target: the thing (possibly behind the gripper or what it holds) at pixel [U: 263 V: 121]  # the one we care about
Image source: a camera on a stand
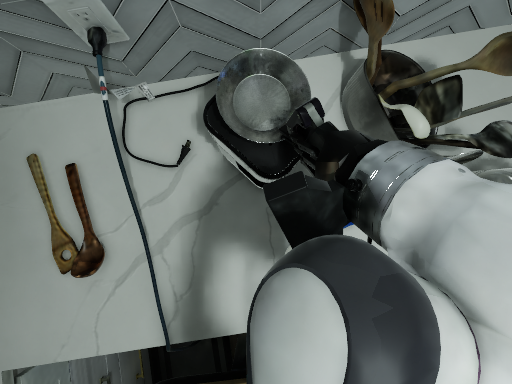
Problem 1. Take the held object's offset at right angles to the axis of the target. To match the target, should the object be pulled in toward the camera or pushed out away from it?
Pulled in

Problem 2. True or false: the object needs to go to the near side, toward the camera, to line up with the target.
True

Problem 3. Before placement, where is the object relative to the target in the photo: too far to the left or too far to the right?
It's too far to the left.

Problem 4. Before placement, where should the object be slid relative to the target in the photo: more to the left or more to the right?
It should be slid more to the right.

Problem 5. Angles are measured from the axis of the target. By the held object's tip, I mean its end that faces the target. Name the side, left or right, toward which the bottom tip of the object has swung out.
left
